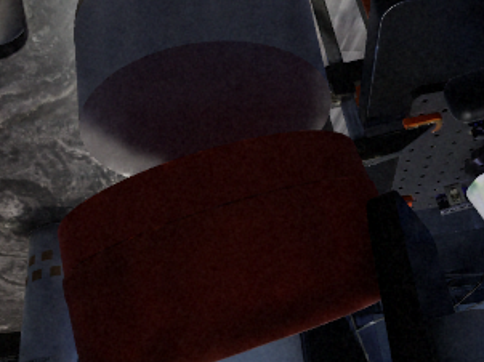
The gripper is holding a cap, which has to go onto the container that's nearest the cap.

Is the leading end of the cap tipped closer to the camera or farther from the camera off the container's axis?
Closer
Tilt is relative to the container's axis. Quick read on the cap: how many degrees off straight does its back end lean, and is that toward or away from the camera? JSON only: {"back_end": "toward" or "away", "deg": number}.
{"back_end": "away", "deg": 13}
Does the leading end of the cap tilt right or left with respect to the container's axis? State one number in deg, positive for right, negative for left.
-9
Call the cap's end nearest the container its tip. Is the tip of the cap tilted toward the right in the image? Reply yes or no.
no
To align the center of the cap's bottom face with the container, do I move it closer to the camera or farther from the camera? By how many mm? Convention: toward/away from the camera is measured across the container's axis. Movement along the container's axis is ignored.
0 mm
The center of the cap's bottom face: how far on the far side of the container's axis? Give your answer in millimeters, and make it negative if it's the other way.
0
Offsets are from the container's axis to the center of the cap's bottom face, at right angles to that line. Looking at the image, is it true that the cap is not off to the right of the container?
Yes
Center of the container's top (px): (208, 127)
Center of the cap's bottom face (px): (211, 193)
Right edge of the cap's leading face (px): (349, 151)
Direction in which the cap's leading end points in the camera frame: [-0.30, -0.89, 0.35]
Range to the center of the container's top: 14.2 cm
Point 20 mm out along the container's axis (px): (217, 196)
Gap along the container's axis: 19 mm
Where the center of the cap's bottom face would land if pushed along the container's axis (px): (203, 127)
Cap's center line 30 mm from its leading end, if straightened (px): (227, 321)
